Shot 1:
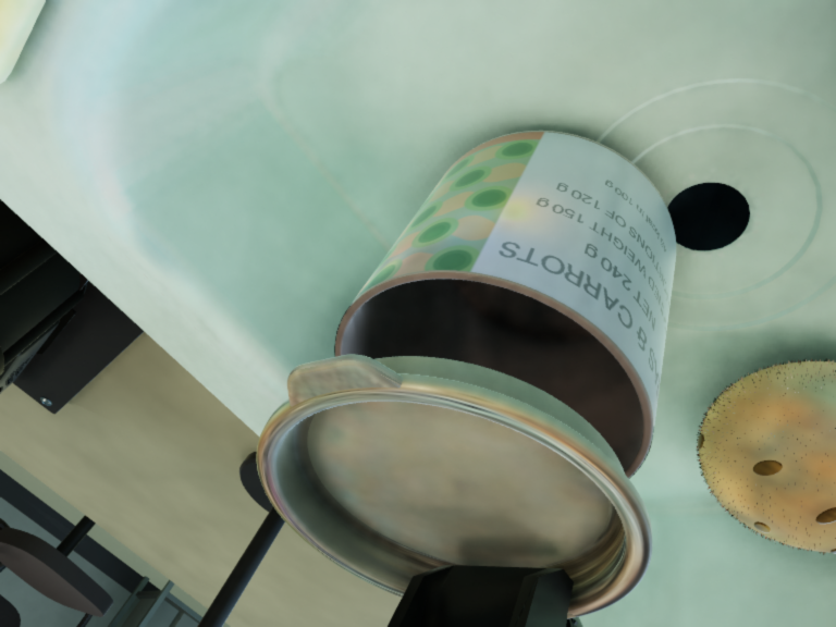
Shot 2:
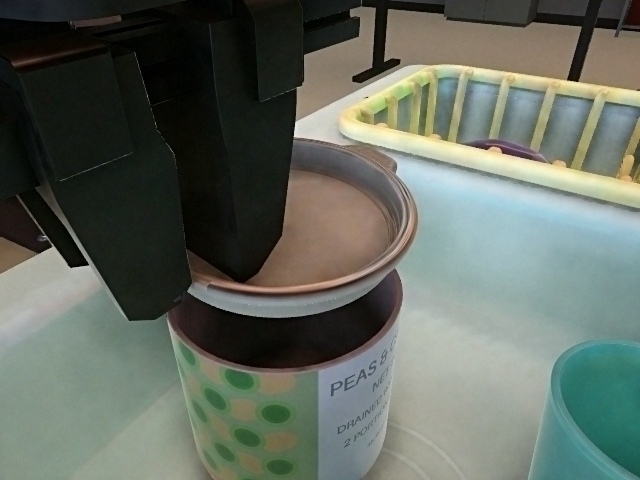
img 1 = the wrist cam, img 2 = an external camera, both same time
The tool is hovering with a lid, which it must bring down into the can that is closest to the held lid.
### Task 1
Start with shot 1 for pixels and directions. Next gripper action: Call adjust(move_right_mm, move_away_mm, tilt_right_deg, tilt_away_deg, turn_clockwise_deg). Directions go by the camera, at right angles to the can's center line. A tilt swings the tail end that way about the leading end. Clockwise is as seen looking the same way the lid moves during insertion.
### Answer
adjust(-0.3, -0.4, -6, 2, 0)
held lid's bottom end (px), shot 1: (452, 477)
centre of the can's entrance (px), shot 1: (479, 404)
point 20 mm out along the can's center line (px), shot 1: (445, 490)
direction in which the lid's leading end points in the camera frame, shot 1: [0.26, -0.64, 0.72]
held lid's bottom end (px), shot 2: (281, 230)
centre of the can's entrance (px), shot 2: (285, 282)
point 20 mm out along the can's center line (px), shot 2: (282, 218)
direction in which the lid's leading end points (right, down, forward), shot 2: [-0.04, 0.78, 0.63]
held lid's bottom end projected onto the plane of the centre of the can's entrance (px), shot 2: (283, 283)
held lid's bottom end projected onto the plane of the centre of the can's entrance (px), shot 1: (480, 406)
